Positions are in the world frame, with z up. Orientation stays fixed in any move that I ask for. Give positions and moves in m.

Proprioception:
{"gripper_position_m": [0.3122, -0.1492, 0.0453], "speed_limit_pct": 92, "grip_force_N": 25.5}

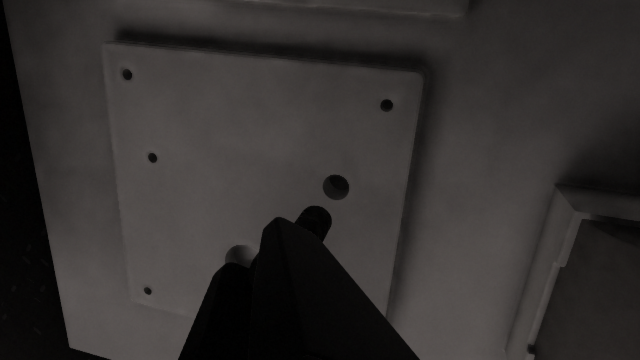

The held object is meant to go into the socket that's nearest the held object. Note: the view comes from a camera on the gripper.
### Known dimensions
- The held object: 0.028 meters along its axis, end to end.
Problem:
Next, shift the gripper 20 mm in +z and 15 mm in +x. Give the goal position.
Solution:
[0.3272, -0.1492, 0.0653]

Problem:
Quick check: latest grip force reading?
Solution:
25.5 N
